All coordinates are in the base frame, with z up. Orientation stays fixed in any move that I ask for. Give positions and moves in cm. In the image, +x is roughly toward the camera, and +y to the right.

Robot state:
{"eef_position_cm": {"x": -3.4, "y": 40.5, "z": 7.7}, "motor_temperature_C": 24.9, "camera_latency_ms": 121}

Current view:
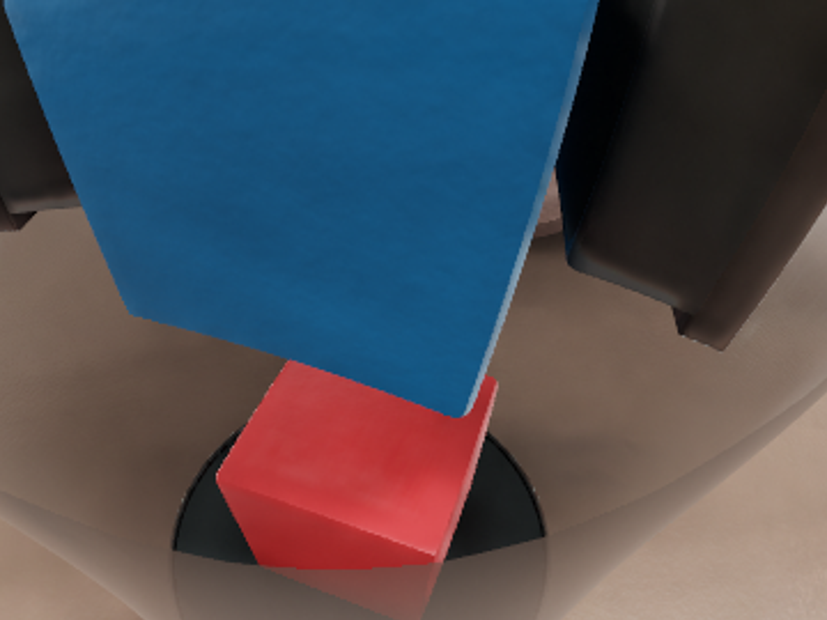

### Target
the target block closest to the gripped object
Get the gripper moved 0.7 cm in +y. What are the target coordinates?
{"x": -3.4, "y": 41.2, "z": 7.7}

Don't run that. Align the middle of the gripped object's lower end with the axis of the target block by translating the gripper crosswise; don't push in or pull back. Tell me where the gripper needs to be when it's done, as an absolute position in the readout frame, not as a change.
{"x": -3.5, "y": 40.5, "z": 7.7}
